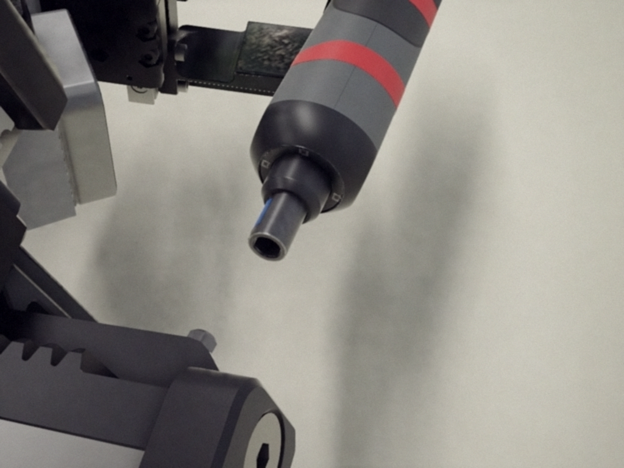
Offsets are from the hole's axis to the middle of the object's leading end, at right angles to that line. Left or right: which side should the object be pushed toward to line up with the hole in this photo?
right
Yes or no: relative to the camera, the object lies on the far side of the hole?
No
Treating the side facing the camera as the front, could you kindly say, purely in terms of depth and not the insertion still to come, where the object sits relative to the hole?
In front of it
